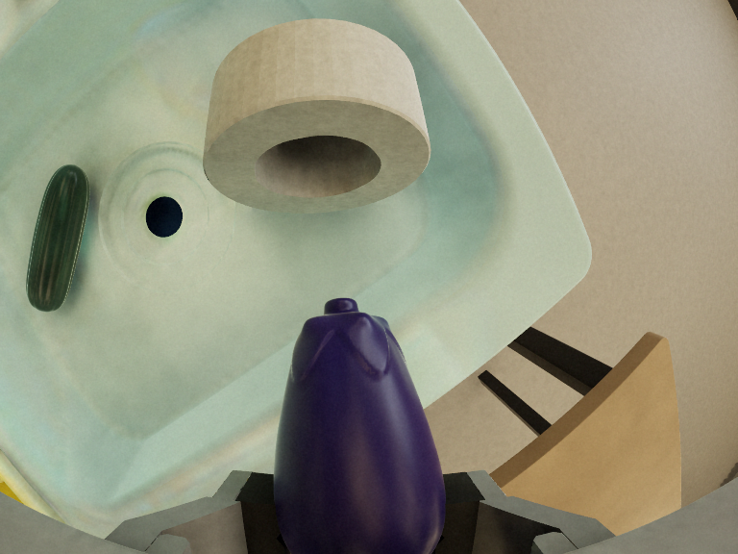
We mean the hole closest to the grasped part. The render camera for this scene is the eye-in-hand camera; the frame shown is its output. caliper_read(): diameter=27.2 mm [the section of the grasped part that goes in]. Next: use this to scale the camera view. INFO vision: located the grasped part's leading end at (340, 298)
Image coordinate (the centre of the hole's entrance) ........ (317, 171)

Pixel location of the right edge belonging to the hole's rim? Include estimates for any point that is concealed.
(380, 167)

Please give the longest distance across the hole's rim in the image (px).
127 px

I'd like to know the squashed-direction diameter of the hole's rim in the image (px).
61 px

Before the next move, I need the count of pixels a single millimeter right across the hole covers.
4.3

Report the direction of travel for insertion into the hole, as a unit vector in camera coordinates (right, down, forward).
[-0.10, -0.97, 0.20]

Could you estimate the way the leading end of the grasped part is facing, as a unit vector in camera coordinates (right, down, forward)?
[-0.10, -0.96, 0.26]

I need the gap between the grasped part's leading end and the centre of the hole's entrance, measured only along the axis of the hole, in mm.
29 mm

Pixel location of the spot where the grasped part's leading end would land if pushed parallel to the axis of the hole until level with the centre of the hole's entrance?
(330, 175)

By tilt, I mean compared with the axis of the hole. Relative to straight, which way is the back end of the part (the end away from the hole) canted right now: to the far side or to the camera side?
Camera side

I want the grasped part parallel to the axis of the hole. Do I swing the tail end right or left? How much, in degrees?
0°

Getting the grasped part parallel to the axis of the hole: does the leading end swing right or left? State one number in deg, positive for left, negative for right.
0

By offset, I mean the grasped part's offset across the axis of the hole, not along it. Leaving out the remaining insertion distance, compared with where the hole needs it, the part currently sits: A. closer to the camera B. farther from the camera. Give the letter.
B
